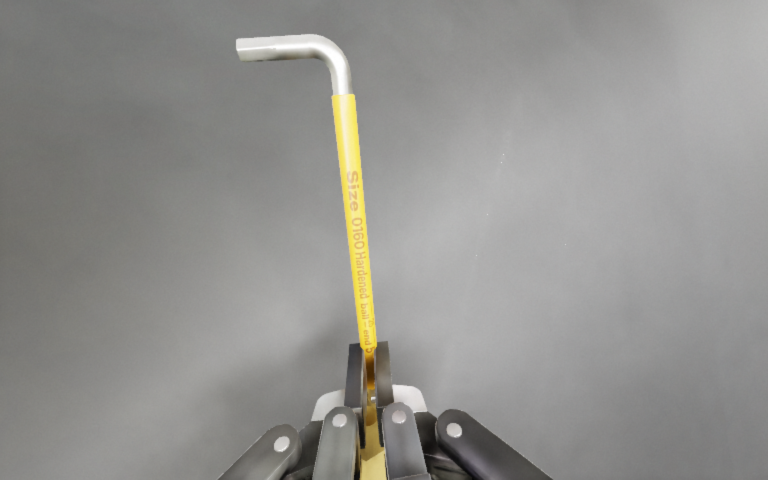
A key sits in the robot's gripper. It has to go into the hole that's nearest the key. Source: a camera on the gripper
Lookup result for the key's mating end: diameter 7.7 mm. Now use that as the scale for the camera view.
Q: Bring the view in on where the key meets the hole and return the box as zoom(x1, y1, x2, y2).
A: zoom(330, 340, 430, 440)
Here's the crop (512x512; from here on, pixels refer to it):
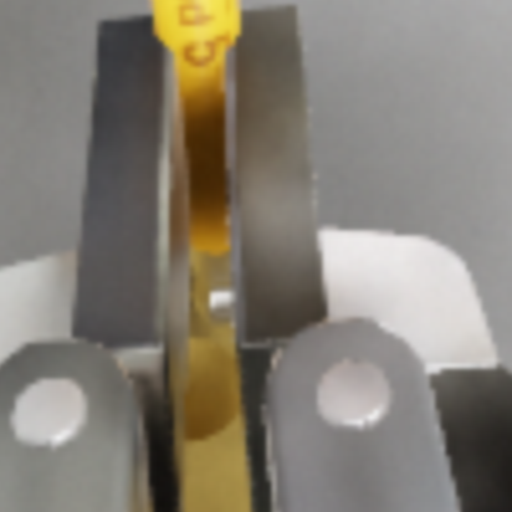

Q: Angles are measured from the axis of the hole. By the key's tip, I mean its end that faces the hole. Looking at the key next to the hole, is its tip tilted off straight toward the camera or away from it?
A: Its tip is tilted off away from the camera.

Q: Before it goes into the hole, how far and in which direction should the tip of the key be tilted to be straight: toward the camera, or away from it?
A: 2° toward the camera

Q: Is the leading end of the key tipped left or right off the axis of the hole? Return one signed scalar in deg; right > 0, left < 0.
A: 4

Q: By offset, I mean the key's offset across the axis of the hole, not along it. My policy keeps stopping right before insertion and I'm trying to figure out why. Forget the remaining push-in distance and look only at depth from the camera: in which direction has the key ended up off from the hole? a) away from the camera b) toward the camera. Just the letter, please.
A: a

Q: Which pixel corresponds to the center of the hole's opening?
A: [187, 388]

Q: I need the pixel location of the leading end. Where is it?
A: [226, 306]

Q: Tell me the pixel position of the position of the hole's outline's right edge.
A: [246, 386]

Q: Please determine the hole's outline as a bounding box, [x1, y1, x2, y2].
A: [129, 338, 245, 442]

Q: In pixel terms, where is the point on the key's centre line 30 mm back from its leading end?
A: [201, 73]

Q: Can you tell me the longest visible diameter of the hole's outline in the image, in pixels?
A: 117 px

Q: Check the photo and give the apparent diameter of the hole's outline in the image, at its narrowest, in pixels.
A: 103 px

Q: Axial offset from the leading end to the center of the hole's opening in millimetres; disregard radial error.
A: 1 mm

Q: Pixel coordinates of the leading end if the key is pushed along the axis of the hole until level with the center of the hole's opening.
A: [226, 315]

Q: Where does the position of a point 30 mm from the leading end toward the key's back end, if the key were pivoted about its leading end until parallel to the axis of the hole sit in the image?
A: [225, 66]
